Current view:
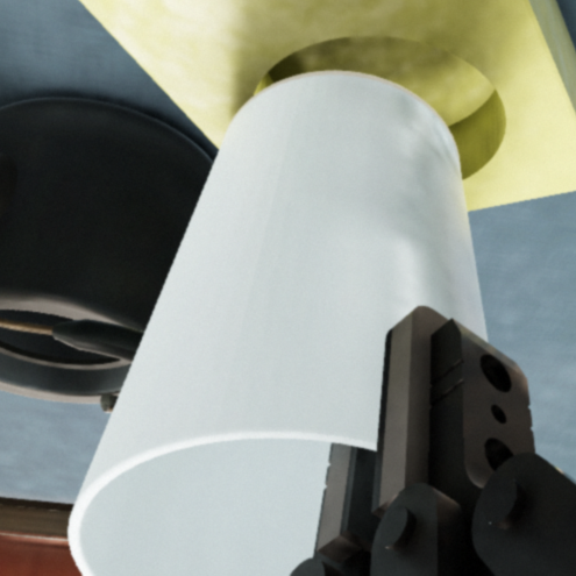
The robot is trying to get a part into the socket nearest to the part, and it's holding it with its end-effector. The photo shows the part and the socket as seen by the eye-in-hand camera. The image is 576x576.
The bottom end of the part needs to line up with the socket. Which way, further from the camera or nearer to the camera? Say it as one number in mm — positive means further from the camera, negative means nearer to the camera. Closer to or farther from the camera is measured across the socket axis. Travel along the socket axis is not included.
-7.8

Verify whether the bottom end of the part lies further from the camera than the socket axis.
Yes
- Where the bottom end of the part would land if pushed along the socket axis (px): (343, 140)
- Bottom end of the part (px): (340, 168)

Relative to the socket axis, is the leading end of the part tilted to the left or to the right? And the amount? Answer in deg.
0°

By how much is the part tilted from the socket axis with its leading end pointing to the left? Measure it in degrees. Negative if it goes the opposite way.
0
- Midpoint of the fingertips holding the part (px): (427, 390)
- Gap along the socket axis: 9.5 mm
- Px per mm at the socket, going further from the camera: 2.4

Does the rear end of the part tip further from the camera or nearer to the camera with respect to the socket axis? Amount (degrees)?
14° nearer

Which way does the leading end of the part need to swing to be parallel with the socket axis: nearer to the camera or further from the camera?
Nearer
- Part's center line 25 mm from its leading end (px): (333, 234)
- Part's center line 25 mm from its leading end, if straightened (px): (332, 250)
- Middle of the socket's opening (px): (378, 125)
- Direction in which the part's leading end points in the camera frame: [0.01, -0.60, 0.80]
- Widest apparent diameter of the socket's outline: 255 px
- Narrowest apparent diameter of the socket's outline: 159 px
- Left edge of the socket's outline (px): (251, 113)
